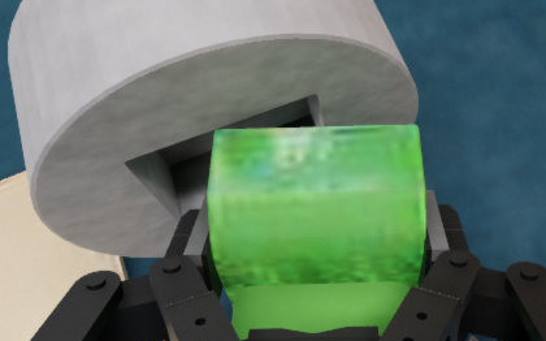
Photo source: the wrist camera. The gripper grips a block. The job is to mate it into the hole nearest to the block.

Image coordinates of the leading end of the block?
(321, 180)
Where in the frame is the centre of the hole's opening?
(244, 169)
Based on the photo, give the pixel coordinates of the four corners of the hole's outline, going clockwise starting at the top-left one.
(122, 162), (316, 93), (335, 175), (186, 230)
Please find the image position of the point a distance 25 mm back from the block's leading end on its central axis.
(321, 244)
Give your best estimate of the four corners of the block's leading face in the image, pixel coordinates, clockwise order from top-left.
(213, 127), (418, 122), (405, 220), (243, 225)
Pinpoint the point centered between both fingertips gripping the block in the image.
(321, 217)
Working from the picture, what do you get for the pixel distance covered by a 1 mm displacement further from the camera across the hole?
1.4
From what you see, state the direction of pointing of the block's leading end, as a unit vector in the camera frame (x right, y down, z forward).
[-0.04, -0.84, 0.55]
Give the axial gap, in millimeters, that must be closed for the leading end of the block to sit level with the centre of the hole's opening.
15.6 mm
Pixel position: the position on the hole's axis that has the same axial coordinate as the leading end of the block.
(257, 207)
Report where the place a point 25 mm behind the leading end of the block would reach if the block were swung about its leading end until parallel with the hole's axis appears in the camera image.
(346, 243)
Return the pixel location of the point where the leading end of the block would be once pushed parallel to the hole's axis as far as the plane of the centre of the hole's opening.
(306, 143)
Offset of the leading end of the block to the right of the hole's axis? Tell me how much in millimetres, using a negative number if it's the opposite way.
+24.0
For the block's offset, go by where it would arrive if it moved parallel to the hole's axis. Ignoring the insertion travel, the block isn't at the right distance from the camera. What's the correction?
Move it farther from the camera.
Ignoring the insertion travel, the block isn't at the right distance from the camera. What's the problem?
It's too close to the camera.
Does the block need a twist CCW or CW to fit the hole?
It needs a 5.7° twist CCW.
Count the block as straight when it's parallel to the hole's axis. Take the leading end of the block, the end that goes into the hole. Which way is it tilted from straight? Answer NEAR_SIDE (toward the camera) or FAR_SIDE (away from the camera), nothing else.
FAR_SIDE
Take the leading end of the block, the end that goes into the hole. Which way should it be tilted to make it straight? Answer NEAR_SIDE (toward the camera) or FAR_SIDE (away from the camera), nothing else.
NEAR_SIDE
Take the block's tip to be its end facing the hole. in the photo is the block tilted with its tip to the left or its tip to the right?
right
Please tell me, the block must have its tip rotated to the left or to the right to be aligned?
To the left.
